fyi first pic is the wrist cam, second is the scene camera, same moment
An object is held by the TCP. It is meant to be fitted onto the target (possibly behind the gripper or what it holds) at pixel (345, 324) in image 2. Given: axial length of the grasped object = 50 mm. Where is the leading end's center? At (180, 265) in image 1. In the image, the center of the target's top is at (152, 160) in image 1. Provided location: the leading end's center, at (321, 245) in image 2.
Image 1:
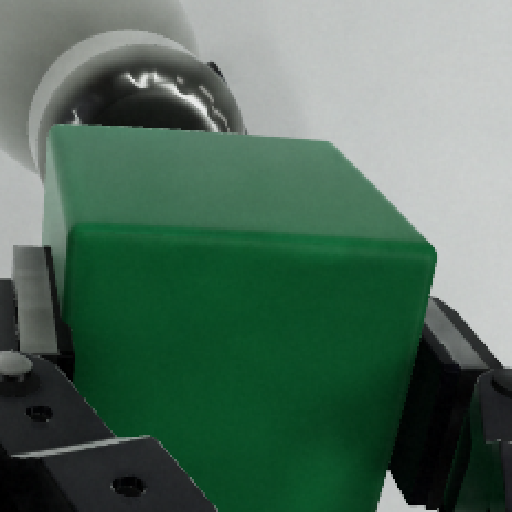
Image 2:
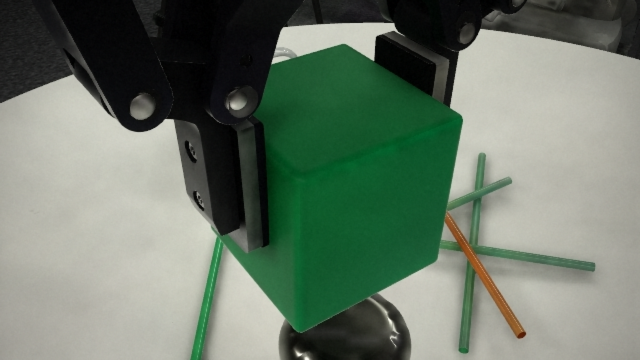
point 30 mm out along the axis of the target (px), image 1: (187, 209)
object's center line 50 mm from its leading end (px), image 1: (238, 410)
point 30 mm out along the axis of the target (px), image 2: (346, 259)
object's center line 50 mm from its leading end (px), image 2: (326, 99)
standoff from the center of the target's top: 26 mm
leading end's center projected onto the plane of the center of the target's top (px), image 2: (322, 301)
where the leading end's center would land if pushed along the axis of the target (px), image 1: (150, 217)
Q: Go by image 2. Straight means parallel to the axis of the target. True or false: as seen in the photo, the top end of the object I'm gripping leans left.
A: False
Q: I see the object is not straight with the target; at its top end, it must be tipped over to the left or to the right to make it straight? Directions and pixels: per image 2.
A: It must be tipped to the left.
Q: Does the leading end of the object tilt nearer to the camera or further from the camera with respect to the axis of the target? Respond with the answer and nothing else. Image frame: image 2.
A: nearer
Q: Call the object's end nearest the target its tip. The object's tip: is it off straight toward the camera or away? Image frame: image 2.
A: Toward, by 3°.
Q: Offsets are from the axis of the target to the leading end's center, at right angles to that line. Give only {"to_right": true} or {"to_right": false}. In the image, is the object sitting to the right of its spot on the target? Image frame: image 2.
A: {"to_right": false}
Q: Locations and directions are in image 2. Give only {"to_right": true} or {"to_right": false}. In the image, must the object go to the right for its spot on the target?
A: {"to_right": true}
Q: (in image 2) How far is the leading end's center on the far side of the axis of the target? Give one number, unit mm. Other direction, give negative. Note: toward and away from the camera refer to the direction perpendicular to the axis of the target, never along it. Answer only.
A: +9
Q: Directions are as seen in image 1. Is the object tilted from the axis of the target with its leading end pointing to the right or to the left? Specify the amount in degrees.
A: right, 3°
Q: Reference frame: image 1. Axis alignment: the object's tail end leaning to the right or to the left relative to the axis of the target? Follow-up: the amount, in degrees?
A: left, 3°
